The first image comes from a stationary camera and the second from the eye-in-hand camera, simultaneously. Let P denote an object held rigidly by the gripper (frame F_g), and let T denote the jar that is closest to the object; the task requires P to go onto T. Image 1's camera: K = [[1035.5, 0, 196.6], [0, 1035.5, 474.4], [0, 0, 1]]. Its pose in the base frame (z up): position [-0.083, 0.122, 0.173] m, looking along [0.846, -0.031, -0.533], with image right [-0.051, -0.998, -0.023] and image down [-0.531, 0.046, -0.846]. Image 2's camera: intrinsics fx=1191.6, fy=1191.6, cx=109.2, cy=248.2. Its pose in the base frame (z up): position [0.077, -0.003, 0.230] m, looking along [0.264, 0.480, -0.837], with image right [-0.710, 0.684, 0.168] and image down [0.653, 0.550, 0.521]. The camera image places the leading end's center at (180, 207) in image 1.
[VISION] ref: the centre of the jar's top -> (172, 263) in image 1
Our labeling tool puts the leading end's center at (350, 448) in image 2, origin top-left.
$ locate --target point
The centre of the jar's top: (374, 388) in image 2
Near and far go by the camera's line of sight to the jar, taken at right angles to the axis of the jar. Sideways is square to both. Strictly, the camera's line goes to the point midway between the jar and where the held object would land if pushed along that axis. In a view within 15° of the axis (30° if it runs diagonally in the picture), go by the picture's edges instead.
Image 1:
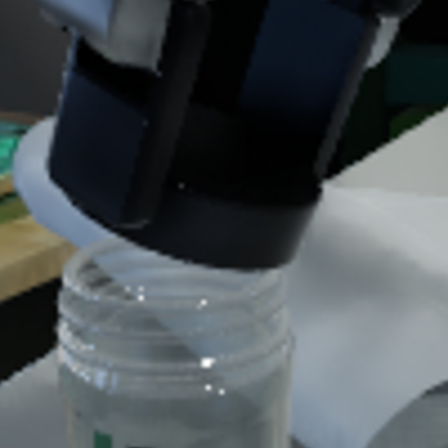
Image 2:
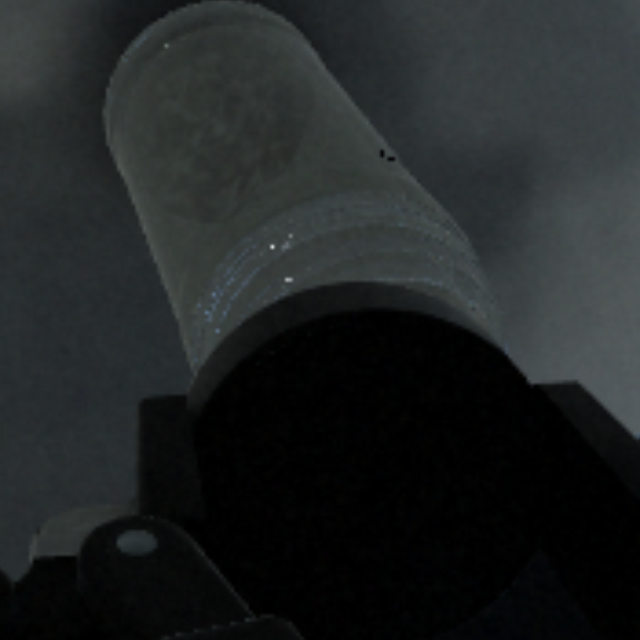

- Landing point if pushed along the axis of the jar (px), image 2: (330, 409)
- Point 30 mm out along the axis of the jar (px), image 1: (166, 102)
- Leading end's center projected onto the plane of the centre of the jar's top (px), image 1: (181, 250)
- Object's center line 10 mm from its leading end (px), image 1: (195, 158)
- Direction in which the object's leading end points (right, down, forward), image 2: [0.00, -0.26, 0.96]
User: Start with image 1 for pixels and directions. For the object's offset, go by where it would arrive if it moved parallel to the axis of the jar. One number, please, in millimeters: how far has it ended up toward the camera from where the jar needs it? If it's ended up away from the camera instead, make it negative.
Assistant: -7 mm
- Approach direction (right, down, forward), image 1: [0.02, 0.85, 0.53]
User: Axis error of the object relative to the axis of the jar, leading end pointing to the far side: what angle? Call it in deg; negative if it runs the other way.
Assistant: +5
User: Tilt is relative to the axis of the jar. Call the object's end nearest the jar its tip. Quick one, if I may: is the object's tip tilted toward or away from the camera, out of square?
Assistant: Away
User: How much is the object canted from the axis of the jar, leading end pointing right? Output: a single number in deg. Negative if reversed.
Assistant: -19
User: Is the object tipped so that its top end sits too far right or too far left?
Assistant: right
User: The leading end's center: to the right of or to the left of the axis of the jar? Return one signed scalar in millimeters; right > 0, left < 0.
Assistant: +2
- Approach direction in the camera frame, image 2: [-0.17, -0.52, 0.84]
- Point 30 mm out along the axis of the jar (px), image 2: (458, 535)
